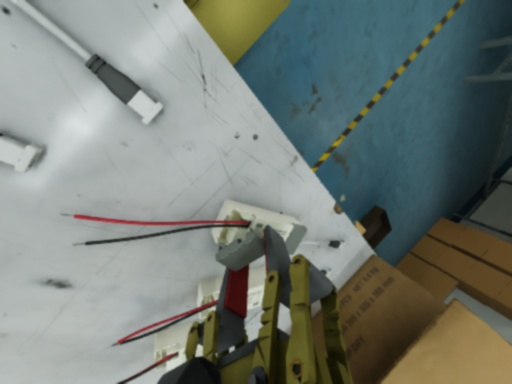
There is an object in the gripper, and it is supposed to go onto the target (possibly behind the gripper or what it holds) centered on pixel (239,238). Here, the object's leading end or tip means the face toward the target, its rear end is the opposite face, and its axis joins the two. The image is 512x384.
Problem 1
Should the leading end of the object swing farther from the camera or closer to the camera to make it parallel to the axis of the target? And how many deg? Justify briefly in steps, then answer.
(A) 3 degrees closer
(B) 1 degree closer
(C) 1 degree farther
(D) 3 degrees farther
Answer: Leading end at (241, 241)
10 mm back along its center line: (243, 250)
If it were straight, that would be at (245, 248)
The difference has a component of 0.5 px farther from the camera
At about 0.78 px/mm, that's 0.5 / 0.78 = 0.6 mm
Its rear end leans asin(0.6 / 10) = 3° that way, so its leading end points closer to the camera
So: D
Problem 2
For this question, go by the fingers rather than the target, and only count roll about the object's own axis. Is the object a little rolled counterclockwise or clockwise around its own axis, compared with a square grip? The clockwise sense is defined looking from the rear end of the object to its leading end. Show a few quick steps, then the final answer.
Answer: Across its leading end, its midline runs from (226, 250) to (257, 232)
Square in the fingers, that would run from (228, 251) to (255, 230)
So it's rolled about 8° clockwise
So: Clockwise
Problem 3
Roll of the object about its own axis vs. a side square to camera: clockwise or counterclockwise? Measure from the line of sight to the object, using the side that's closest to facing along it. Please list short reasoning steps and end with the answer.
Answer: Across its leading end, its midline runs from (226, 250) to (257, 232)
Square to the camera, that would run from (222, 245) to (260, 238)
So it's rolled about 31° counterclockwise
So: Counterclockwise
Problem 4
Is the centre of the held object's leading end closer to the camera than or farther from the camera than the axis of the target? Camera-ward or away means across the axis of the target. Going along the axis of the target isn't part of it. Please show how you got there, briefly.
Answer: Leading end at (241, 241), target at (239, 238)
Gap along the axis ≈ 8.2 mm
Pushed straight on, it lands at (238, 236)
Its miss has a component of 1.9 px closer to the camera
Scale that way ≈ 0.75 px/mm
Offset = 1.9 / 0.75 = 2.5 mm
So: Closer
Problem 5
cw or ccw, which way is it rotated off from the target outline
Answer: cw
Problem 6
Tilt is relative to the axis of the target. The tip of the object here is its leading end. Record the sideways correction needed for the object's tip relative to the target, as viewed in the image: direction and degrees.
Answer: Left, 17°
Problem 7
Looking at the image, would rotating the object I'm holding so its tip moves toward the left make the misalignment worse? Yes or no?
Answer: No
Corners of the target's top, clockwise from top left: (237, 228), (248, 230), (240, 247), (229, 246)
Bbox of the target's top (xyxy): [229, 228, 248, 247]
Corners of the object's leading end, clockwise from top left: (219, 245), (250, 226), (263, 237), (233, 255)
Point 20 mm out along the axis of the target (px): (247, 252)
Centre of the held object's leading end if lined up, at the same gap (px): (242, 243)
